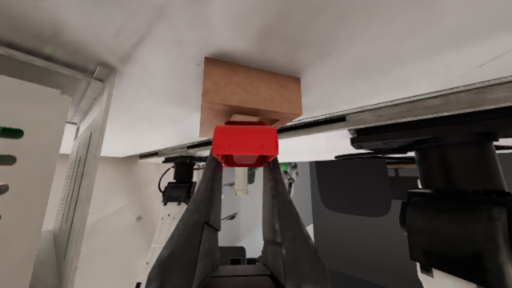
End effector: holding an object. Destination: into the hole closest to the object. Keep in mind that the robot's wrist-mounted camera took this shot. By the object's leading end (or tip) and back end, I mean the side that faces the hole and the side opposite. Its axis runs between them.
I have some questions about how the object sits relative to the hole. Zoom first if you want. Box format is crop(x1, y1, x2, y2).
crop(180, 0, 380, 200)
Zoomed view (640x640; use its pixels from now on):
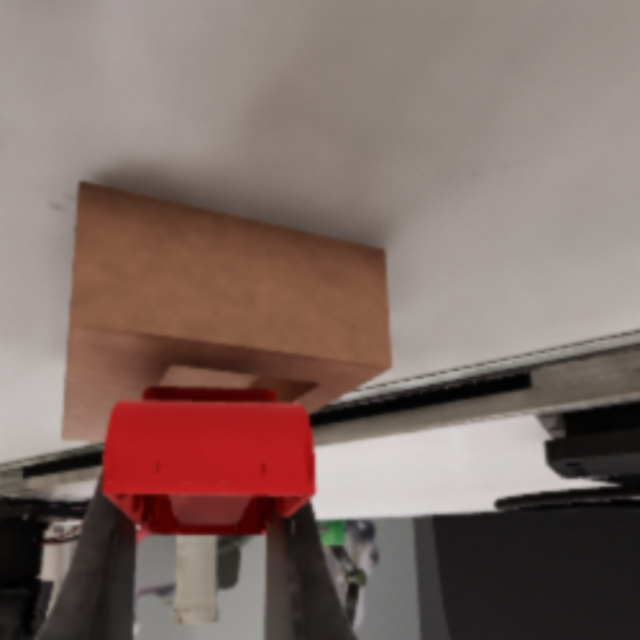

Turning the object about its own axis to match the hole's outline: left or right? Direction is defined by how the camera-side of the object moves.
right

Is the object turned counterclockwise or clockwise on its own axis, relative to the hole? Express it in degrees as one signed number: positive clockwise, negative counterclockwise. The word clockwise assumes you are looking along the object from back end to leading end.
-16

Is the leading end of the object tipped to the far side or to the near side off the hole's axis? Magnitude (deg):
far side, 3°

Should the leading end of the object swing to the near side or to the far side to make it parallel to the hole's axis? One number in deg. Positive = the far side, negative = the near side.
-3

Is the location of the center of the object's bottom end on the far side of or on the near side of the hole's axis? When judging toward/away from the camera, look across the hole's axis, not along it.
near side
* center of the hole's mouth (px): (209, 412)
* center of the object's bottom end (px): (209, 409)
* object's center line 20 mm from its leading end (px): (209, 501)
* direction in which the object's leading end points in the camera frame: [-0.01, -0.97, 0.23]
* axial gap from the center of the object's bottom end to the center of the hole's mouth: 7.1 mm
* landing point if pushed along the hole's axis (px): (210, 378)
